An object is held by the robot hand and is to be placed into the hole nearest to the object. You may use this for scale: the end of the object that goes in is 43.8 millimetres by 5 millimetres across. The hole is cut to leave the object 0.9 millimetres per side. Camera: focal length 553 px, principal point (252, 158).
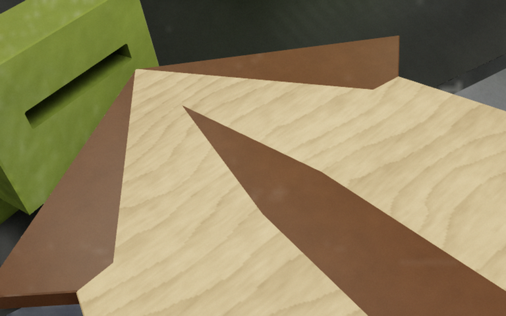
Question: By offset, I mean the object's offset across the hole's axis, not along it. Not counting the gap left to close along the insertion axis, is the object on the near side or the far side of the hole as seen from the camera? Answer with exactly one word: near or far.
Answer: near

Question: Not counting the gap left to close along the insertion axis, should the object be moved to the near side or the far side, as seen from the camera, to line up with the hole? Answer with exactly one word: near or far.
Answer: far

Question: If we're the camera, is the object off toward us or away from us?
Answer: toward us

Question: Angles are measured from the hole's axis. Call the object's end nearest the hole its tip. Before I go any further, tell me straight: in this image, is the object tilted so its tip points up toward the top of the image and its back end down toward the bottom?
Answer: Yes

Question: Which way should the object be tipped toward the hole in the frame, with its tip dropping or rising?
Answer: dropping

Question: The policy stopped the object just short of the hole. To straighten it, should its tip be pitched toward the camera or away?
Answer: Its tip should be pitched toward the camera.

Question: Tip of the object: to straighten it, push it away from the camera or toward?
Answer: Toward

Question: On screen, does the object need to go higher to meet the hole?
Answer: No
